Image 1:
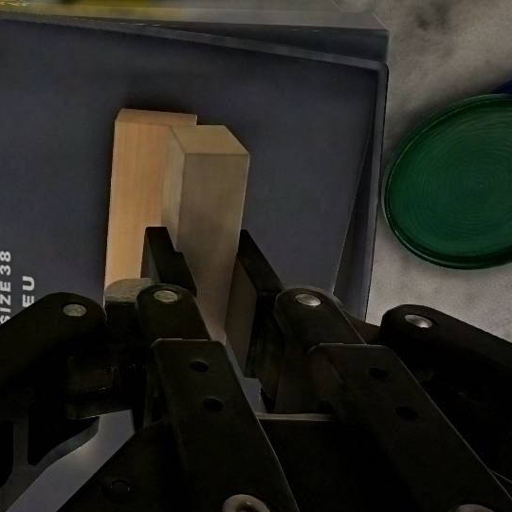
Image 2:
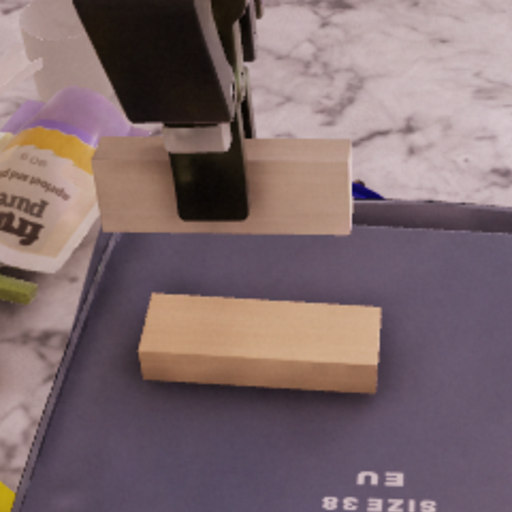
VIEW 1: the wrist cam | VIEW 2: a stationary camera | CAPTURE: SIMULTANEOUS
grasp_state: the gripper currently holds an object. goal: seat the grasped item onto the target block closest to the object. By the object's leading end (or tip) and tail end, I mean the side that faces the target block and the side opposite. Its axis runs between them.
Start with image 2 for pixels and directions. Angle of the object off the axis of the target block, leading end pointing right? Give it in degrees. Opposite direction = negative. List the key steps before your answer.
Leading end at [229, 221]
10 mm back along its center line: [226, 193]
If it were straight, that would be at [227, 197]
The difference has a component of 0.5 px left
At about 3.34 px/mm, that's 0.5 / 3.34 = 0.1 mm
Its tail end leans asin(0.1 / 10) = 1° that way, so its leading end points right
=> 1

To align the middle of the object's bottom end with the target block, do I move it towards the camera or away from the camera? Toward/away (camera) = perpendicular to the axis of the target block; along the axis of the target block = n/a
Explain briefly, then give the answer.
Image 2: leading end at [229, 221], target block at [262, 328]
Image 1: leading end at [184, 256], target block at [145, 231]
Let g be the gap along the axis, d the offset away from image 2's camera, and s the offset to the right in image 2
s ≈ -8.1 mm
In image 2 it looks 33.3 mm out along the axis: 0.66 g + 0.75 d + 0.01 s = 33.3
In image 1 it looks 12.1 mm across the axis (right is positive): 0.96 d + 0.28 s = 12.1
Solving: g = 33.6 mm, d = 15.0 mm
=> towards

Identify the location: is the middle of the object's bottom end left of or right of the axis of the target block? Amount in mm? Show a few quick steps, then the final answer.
Leading end at [229, 221], target block at [262, 328]
Gap along the axis ≈ 33.5 mm
Pushed straight on, it lands at [234, 295]
Its miss has a component of 25.2 px left
Scale that way ≈ 3.1 px/mm
Offset = 25.2 / 3.1 = 8.1 mm
=> left, 8.1 mm

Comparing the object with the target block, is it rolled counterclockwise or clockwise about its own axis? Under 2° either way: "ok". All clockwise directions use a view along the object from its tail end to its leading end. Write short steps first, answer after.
Across its leading end, its midline runs from [107, 219] to [351, 223]
Matched to the target block, that would run from [107, 218] to [351, 224]
So it's rolled about 1° counterclockwise
=> ok

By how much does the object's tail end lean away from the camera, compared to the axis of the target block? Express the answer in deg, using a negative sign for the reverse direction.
12

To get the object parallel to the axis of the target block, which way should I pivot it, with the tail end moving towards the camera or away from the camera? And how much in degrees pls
towards, 12°
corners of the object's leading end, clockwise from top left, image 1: [168, 123], [225, 124], [197, 368], [149, 367]
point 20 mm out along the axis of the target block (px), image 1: [138, 259]
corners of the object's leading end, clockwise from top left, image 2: [112, 207], [352, 210], [350, 236], [102, 232]
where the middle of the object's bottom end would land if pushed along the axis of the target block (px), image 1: [188, 207]

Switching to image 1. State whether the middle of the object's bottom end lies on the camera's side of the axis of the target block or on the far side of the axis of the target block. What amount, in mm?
camera's side, 11.1 mm
